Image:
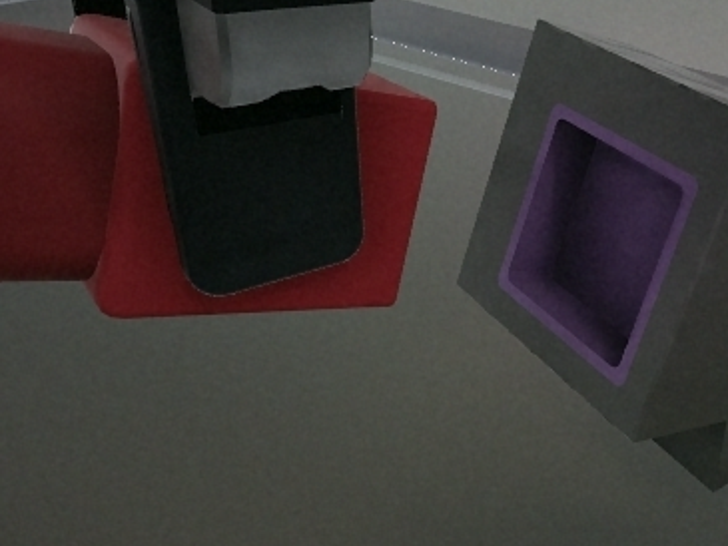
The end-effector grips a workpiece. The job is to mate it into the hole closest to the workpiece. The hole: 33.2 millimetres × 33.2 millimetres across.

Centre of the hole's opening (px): [586, 238]
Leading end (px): [367, 177]
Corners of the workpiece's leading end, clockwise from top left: [341, 58], [440, 103], [395, 309], [307, 236]
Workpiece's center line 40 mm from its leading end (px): [65, 153]
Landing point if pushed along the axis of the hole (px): [527, 190]
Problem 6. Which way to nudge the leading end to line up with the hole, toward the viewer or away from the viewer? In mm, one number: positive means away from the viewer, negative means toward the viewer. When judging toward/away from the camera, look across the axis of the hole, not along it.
-16.6
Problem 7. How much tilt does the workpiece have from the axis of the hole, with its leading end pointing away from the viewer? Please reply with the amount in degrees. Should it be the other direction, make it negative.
-1
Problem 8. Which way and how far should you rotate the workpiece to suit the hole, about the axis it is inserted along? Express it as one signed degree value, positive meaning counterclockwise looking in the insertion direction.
-5°
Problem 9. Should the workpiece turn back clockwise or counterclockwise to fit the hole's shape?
clockwise
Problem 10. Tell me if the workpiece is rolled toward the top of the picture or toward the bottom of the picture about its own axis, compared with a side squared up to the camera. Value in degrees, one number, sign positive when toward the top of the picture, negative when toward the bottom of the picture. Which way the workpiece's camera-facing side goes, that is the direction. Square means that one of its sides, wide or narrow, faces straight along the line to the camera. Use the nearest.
-15
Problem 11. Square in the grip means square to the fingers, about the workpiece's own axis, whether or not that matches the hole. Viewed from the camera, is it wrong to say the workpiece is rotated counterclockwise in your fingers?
No
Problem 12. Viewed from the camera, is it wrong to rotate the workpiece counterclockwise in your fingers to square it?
Yes
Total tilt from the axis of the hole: 1 degree
